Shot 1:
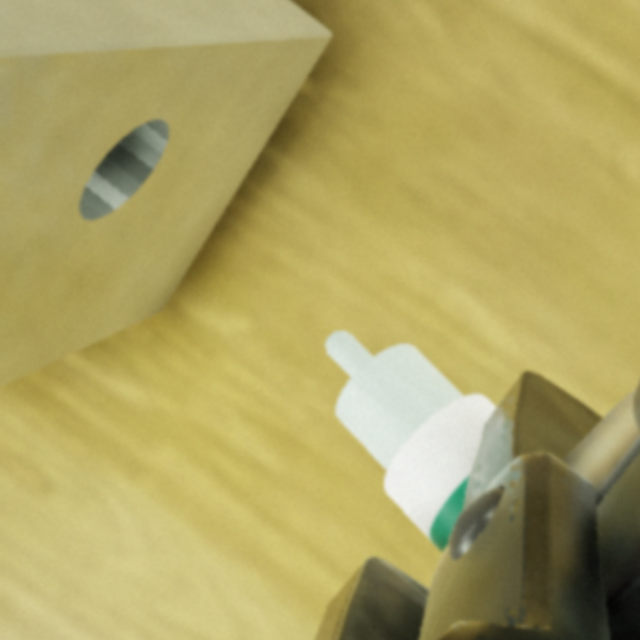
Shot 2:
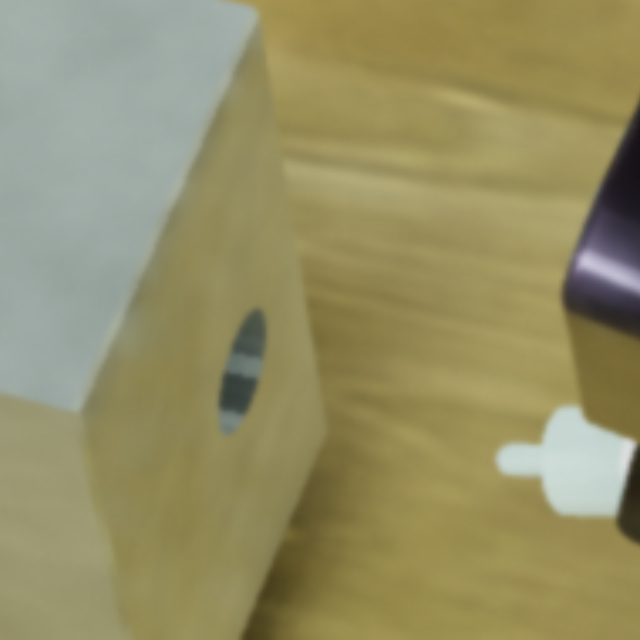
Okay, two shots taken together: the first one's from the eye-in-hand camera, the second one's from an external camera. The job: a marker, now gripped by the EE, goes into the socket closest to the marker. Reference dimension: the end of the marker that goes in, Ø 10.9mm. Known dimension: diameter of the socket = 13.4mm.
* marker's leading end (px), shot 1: x=331, y=335
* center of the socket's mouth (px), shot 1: x=125, y=170
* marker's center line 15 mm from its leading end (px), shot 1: x=420, y=427
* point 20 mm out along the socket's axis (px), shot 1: x=272, y=284
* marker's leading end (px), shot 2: x=498, y=459
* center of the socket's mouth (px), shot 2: x=242, y=371
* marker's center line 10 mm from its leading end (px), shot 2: x=585, y=461
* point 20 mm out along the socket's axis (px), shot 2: x=426, y=419
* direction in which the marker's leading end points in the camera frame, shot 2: [-0.84, 0.03, 0.55]
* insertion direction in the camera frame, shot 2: [-0.93, -0.22, 0.31]
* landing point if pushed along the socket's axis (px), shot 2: x=239, y=391
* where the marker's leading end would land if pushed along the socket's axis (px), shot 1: x=128, y=178

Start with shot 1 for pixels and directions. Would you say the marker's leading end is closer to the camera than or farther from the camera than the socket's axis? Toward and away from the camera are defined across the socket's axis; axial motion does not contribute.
farther

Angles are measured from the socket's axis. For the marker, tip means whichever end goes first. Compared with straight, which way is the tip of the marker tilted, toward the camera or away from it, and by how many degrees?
Away from the camera, 20°

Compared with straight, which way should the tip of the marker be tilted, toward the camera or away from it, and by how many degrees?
Toward the camera, 20°

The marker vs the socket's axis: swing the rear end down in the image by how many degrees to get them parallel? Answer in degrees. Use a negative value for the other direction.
-7

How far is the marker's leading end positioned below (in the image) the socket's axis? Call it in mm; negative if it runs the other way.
0

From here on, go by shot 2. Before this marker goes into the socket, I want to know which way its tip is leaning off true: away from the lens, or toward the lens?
Away from the lens
